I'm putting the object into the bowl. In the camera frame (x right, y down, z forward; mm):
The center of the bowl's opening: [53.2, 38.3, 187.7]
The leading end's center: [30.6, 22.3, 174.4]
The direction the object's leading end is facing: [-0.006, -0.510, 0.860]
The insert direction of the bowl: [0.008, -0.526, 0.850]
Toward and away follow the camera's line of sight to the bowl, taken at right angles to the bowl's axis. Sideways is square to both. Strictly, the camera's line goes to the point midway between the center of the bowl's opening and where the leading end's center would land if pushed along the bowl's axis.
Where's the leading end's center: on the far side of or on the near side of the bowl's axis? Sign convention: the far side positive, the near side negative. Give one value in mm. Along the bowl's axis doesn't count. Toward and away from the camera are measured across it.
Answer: -26.7
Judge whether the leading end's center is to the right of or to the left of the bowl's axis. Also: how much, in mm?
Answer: 14.8 mm left
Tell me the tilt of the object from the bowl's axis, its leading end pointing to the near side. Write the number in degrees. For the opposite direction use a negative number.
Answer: -1
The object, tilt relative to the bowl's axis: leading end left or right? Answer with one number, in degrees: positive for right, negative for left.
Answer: -1
